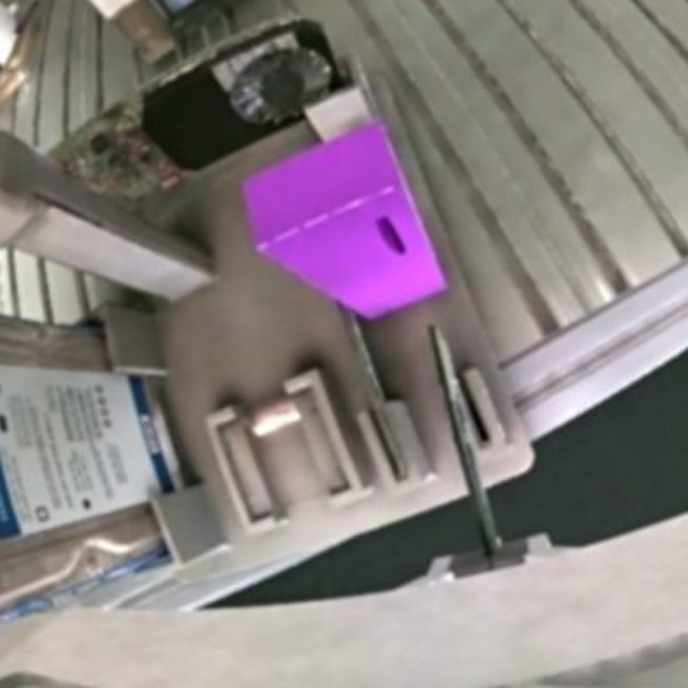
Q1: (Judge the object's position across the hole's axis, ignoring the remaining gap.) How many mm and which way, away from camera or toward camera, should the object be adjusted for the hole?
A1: 3.2 mm toward the camera.
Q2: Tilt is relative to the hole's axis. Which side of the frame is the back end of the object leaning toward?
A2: Left
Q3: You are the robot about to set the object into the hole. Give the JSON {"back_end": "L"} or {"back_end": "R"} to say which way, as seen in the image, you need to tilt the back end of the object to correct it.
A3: {"back_end": "R"}
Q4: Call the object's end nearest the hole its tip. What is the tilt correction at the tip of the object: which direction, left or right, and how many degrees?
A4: Left, 8°
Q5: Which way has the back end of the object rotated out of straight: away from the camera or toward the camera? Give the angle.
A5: Toward the camera, 2°
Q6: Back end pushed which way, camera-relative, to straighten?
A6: Away from the camera.
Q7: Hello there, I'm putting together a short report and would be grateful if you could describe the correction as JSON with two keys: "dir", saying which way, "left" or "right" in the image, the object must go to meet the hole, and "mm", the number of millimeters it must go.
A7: {"dir": "left", "mm": 2.8}
